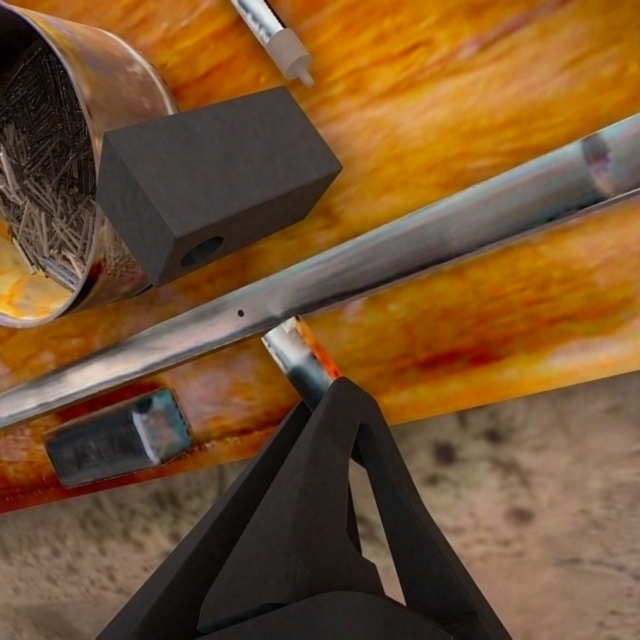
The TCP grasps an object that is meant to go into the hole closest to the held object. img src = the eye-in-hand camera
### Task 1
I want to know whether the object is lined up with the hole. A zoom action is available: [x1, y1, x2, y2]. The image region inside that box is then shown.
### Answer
[110, 180, 350, 420]
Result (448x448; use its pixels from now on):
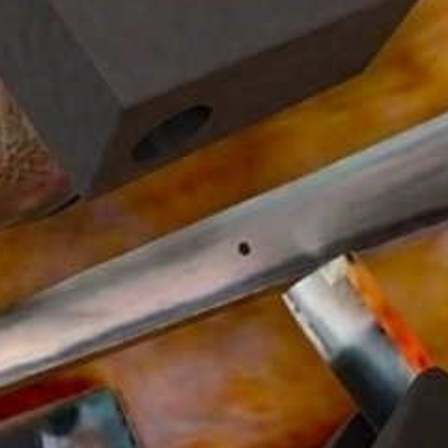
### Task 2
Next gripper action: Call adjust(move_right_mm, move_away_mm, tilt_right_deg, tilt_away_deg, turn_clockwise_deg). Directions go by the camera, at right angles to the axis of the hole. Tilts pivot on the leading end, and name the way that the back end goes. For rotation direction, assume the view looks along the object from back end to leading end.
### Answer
adjust(-6.1, -4.5, 0, 1, 0)
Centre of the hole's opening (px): (172, 133)
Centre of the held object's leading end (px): (317, 272)
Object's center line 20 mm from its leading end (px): (390, 380)
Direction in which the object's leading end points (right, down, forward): [-0.57, -0.82, 0.08]
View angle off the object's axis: 84°
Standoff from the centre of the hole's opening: 29 mm
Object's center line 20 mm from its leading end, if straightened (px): (391, 379)
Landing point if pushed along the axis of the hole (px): (210, 118)
